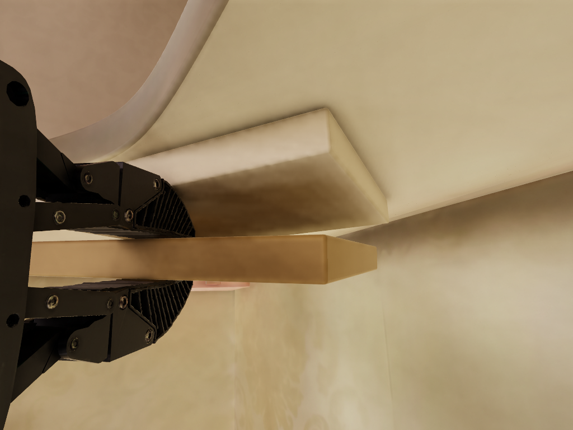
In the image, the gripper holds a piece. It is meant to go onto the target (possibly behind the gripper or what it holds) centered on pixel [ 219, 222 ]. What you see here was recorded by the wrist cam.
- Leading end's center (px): (207, 244)
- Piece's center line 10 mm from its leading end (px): (207, 259)
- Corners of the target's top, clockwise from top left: (9, 220), (331, 150), (389, 223), (178, 248)
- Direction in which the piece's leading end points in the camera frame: [0.00, -0.99, 0.12]
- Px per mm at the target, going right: 1.4
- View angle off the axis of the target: 77 degrees
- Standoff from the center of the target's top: 17.8 mm
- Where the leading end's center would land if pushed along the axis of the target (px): (208, 219)
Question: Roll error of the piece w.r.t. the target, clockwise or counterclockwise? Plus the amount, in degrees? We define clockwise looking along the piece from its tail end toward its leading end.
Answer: 3 degrees clockwise
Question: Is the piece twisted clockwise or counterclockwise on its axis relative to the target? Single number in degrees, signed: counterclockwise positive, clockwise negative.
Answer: -3
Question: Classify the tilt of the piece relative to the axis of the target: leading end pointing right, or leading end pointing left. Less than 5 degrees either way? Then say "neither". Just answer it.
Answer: neither
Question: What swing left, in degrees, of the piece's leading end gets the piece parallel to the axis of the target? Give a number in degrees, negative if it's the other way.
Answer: 1
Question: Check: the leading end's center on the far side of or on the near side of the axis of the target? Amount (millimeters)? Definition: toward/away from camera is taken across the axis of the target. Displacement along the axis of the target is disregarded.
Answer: Hard to tell from this view: somewhere between 19.0 mm to the near side and 5.0 mm to the near side. A closer look or another angle would help.
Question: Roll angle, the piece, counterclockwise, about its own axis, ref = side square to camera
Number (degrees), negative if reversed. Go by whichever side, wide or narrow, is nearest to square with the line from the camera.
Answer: 34
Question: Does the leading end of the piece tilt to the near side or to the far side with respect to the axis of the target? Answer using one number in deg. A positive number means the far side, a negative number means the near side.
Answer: -7
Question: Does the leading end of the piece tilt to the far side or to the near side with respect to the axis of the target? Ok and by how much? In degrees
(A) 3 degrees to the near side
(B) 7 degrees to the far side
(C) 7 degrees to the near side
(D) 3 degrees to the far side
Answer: C
